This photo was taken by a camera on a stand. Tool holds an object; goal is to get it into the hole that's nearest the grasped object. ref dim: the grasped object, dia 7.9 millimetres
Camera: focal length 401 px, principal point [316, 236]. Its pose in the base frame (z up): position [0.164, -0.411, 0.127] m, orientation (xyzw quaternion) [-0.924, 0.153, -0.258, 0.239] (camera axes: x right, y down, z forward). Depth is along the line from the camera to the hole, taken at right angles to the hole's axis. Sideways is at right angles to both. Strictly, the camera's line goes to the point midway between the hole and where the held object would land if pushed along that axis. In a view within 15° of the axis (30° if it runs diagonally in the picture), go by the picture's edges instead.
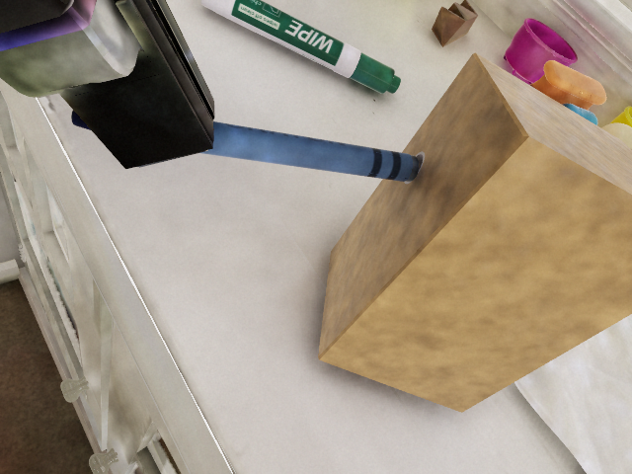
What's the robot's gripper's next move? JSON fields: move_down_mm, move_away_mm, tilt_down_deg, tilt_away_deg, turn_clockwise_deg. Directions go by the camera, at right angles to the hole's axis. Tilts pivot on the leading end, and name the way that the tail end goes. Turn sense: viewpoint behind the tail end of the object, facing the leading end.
{"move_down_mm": -0.4, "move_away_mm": 4.2, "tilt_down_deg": -15, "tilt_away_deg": 12, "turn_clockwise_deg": 0}
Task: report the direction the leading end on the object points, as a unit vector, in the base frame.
[0.94, -0.33, 0.10]
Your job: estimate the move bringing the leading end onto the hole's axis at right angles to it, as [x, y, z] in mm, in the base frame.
[2.3, 2.9, -2.1]
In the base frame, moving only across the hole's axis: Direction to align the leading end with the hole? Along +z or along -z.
-z
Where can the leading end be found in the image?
[412, 168]
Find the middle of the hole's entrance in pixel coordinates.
[414, 167]
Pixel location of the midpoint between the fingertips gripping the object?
[173, 135]
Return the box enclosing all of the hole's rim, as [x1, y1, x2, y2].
[405, 154, 423, 181]
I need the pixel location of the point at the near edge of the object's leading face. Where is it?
[419, 171]
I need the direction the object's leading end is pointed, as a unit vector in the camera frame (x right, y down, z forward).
[0.94, 0.08, 0.32]
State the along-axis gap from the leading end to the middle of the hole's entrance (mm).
2 mm
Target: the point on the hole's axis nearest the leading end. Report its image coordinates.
[409, 165]
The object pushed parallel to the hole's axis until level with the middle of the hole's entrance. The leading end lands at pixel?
[417, 171]
